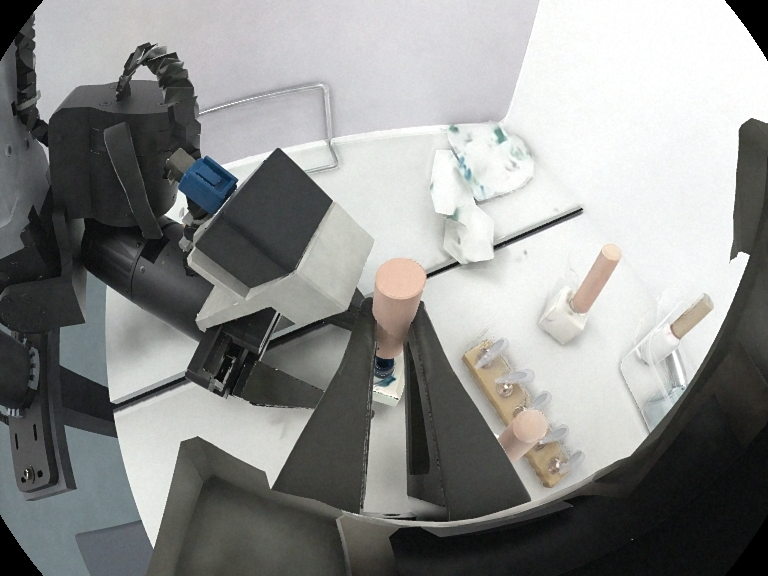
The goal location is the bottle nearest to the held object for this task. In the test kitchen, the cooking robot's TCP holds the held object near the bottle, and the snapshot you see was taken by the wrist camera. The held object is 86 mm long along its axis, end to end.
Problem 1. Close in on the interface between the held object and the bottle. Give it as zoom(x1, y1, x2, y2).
zoom(340, 290, 440, 390)
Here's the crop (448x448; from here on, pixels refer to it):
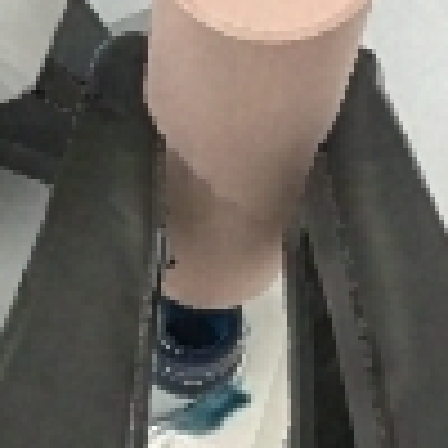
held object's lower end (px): (199, 294)
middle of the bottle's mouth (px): (196, 316)
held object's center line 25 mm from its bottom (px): (212, 233)
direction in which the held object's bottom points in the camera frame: [-0.05, 0.45, 0.89]
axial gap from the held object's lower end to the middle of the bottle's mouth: 2.0 mm
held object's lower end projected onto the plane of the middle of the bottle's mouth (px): (198, 299)
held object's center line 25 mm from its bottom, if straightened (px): (215, 217)

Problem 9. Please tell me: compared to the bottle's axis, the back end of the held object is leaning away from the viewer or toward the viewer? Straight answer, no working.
toward

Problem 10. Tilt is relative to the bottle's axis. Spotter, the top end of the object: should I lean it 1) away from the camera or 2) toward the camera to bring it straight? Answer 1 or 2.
1

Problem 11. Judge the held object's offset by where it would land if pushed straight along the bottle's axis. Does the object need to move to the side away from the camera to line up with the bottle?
No

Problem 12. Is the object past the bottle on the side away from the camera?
Yes
